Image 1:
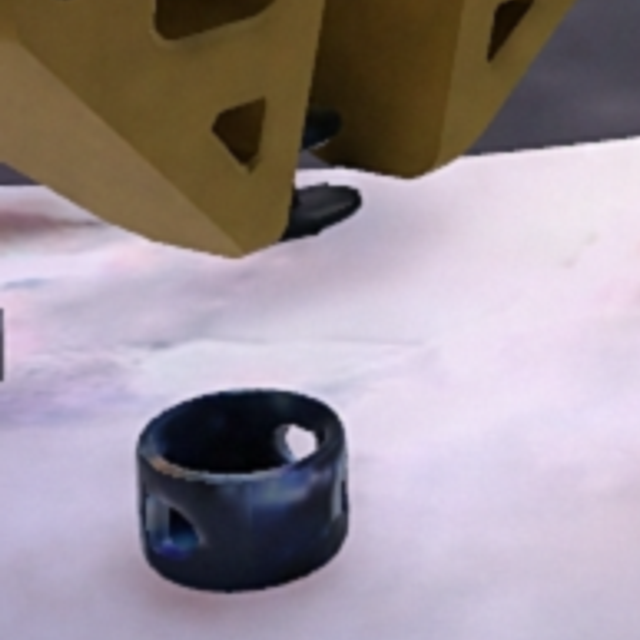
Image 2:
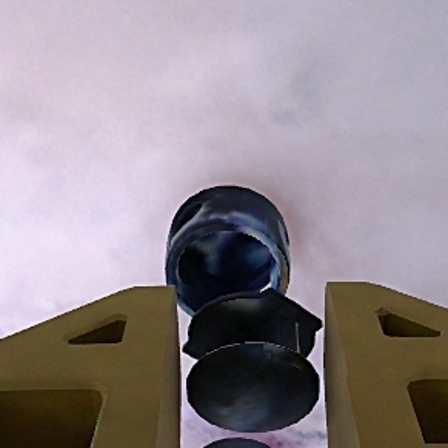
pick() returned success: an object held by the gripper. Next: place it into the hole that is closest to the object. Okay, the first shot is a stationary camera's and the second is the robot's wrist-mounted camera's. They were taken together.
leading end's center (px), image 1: (275, 225)

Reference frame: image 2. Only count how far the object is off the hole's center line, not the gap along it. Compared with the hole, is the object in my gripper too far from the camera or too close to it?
It's too close to the camera.

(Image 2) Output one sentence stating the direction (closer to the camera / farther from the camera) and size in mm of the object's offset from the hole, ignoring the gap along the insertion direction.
The object is 8.5 mm closer to the camera.
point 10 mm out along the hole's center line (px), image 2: (226, 326)
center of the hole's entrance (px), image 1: (241, 432)

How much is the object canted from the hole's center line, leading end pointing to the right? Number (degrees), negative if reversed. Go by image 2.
-1.0

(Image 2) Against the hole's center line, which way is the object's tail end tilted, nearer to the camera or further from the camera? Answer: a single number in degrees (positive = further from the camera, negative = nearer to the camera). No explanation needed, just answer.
15.3

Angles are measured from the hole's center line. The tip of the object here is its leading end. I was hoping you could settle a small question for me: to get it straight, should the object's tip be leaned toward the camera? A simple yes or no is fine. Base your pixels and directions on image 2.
No
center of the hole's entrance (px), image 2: (227, 277)
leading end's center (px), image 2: (251, 331)
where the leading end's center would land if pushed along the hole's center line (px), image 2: (250, 220)
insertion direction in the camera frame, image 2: [0.03, -0.35, 0.94]
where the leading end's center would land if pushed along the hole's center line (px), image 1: (285, 480)

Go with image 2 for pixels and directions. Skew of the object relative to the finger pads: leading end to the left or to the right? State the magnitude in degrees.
0.0°
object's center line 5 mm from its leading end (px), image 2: (252, 373)
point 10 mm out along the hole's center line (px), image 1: (236, 321)
